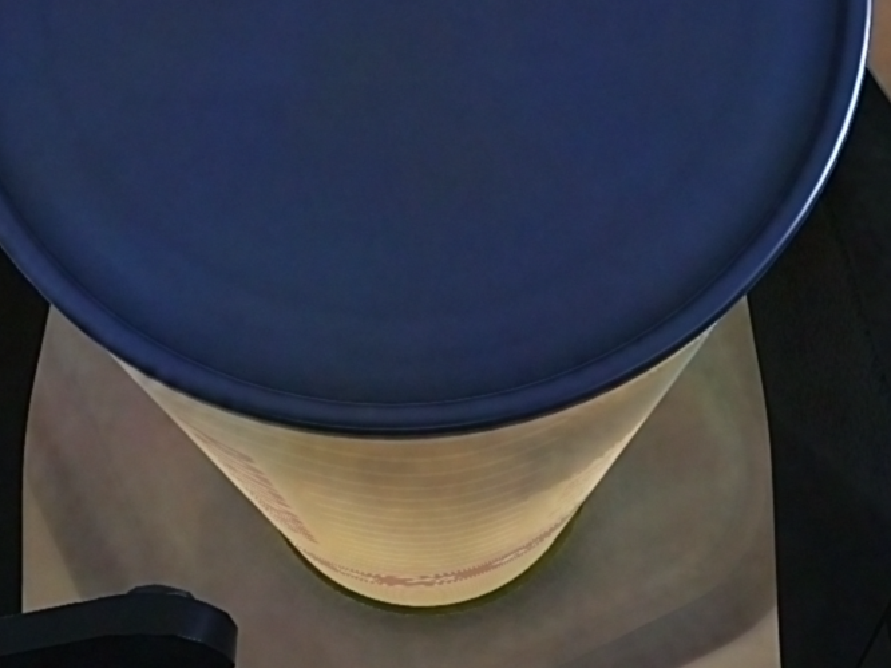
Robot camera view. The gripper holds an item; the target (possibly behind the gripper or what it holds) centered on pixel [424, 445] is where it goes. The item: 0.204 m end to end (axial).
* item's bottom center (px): (422, 441)
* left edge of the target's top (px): (255, 445)
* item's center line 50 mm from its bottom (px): (419, 393)
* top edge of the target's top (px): (424, 279)
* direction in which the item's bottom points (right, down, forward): [0.02, 0.23, 0.97]
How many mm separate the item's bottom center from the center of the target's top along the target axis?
Can't tell exactly from nearly end-on: probably 2 to 34 mm. A side view would settle it.
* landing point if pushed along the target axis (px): (423, 446)
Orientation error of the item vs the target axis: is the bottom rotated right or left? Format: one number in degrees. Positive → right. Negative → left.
-1
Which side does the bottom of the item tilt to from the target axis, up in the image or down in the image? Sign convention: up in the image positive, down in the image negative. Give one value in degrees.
-3
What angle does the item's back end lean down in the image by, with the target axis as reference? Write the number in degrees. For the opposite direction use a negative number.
-3
